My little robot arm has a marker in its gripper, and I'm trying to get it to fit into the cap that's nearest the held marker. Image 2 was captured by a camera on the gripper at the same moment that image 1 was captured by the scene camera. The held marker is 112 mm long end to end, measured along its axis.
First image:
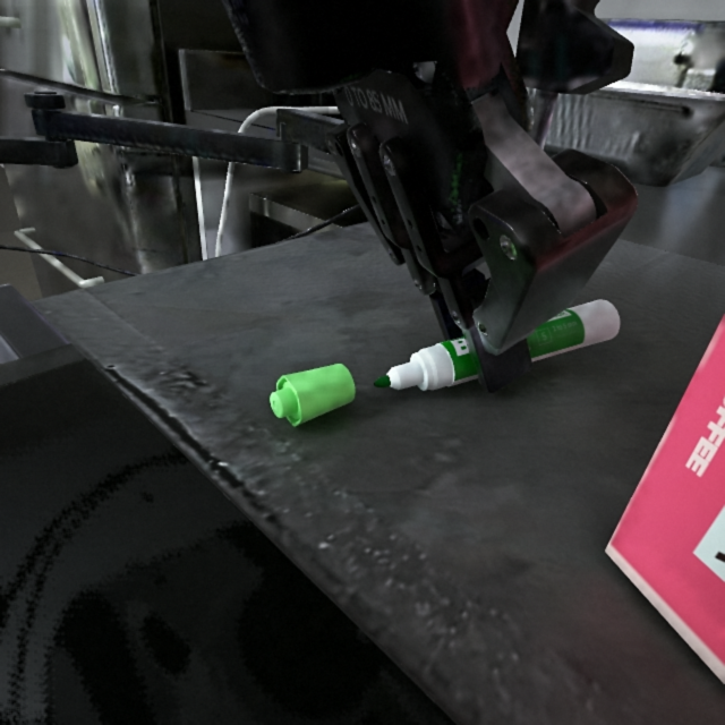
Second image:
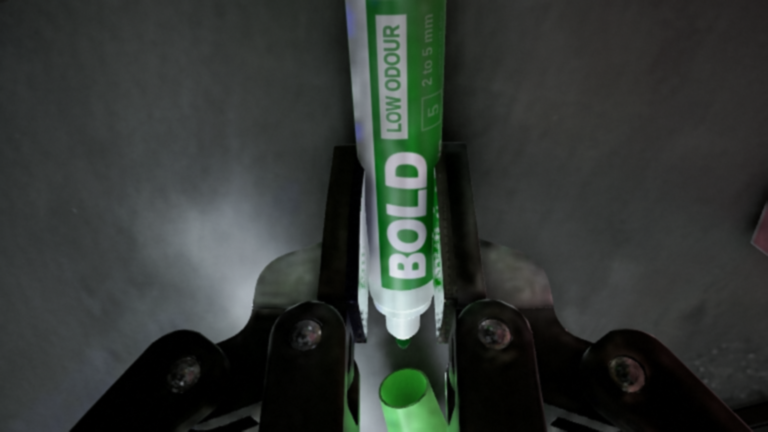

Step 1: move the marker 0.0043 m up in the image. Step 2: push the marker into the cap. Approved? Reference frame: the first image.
No. Swing the marker's tail end 3° up in the image and 14° farther from the camera, pivoting on its leading end. Then make that move, and guide it straight in.
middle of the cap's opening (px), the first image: (343, 383)
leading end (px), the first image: (374, 384)
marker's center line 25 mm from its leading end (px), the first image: (431, 368)
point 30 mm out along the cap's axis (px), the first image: (406, 362)
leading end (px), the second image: (403, 346)
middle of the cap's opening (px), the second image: (403, 387)
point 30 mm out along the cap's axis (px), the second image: (376, 307)
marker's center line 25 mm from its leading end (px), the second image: (401, 281)
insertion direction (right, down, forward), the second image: [0.25, 0.87, 0.43]
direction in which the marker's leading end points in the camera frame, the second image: [0.04, 0.83, 0.56]
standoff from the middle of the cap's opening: 0.0123 m
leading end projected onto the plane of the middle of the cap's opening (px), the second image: (413, 377)
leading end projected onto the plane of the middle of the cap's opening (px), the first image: (347, 393)
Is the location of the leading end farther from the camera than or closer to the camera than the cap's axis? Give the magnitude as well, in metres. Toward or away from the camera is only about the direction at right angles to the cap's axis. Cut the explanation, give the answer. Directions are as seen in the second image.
0.0023 m farther
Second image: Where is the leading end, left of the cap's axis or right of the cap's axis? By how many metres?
0.0036 m right
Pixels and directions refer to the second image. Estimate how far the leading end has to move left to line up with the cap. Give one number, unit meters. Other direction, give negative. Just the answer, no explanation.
0.0036
